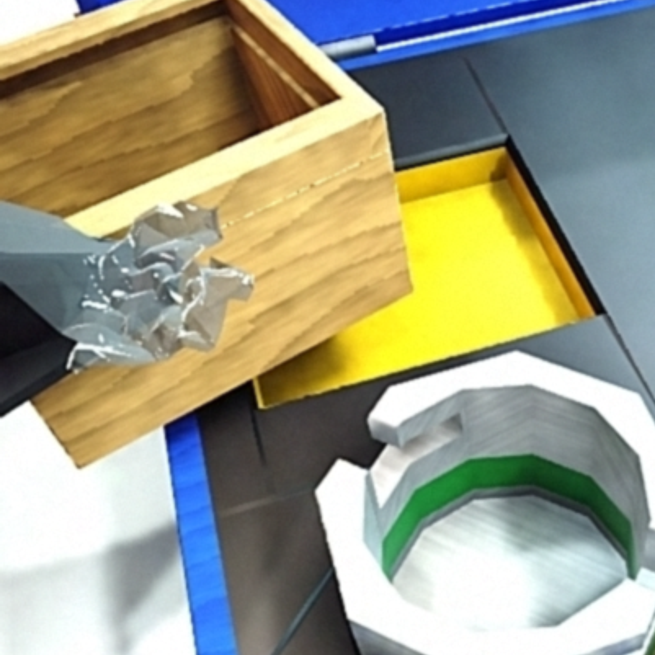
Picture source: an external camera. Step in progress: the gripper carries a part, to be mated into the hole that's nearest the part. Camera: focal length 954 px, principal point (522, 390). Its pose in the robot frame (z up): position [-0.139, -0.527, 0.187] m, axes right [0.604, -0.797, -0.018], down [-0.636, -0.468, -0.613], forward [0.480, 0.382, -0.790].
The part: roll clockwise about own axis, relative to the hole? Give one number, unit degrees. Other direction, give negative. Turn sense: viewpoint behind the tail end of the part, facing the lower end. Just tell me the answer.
-17
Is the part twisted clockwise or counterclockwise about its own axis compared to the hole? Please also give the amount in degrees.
Counterclockwise, 17 degrees
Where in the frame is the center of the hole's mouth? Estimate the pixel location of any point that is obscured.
(395, 255)
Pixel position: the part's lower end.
(192, 285)
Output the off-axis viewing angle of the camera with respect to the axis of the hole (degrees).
47 degrees
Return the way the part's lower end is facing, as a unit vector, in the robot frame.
[0.01, 0.00, -1.00]
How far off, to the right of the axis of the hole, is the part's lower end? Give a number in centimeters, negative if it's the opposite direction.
-3.29
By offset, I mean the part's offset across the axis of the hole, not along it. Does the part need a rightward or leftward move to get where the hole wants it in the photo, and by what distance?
Rightward, 32.9 mm
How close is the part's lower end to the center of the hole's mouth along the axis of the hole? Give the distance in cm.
0.76 cm
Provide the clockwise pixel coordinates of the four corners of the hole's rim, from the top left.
(207, 204), (507, 134), (604, 312), (252, 410)
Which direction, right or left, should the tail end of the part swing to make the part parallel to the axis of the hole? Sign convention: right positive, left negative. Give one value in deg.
0
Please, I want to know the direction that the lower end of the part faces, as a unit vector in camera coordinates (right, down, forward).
[0.02, 0.61, 0.79]
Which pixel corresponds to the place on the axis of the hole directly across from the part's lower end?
(389, 222)
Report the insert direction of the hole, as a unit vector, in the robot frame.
[0.00, 0.00, -1.00]
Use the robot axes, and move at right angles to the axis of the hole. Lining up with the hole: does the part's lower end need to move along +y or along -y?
-y
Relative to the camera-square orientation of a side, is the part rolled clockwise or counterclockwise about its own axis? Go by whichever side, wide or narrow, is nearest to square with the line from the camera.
Counterclockwise
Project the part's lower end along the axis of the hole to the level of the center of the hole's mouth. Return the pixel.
(205, 318)
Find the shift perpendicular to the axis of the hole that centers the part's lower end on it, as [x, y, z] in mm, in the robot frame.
[29.3, -15.3, 0.0]
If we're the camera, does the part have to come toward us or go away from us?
away from us
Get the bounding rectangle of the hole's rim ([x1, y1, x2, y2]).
[207, 134, 604, 410]
